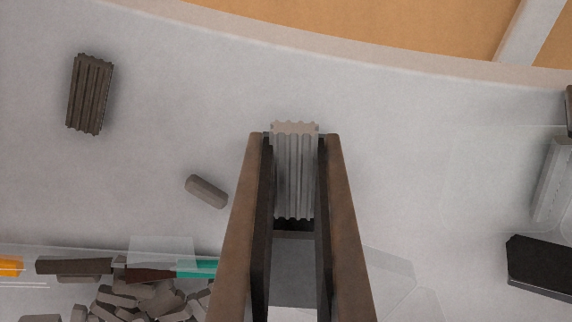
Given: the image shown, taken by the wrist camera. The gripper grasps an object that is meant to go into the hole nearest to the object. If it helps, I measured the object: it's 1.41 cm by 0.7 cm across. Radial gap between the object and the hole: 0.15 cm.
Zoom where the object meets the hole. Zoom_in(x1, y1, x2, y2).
zoom_in(160, 80, 350, 270)
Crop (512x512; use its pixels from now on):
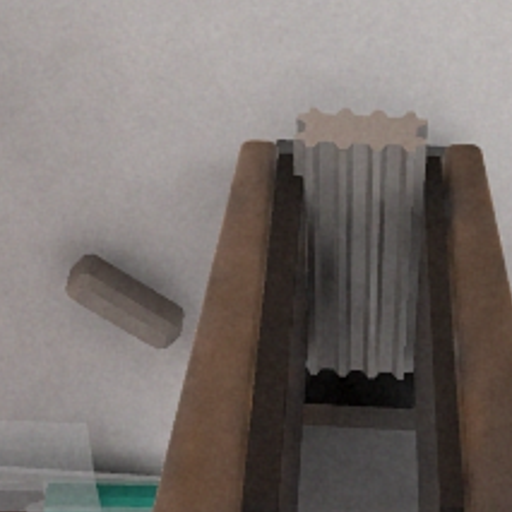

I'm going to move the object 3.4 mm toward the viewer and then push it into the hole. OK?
Not yet. That move goes the wrong way. Tilt the object's rear end 4° away from the viewer, pivoting on its leading end. Shift the object 3.4 mm away from the viewer. Then push it straight in.

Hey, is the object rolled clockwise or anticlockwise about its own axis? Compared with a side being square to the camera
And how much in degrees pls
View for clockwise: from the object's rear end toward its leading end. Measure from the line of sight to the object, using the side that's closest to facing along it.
Clockwise, 3°
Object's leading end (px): x=357, y=355
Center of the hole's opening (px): x=358, y=378
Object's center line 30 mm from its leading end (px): x=360, y=172
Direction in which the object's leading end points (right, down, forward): [0.00, 0.74, 0.67]
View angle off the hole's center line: 45°
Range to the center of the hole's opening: 17.3 cm
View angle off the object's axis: 42°
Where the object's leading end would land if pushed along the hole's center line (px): x=357, y=397
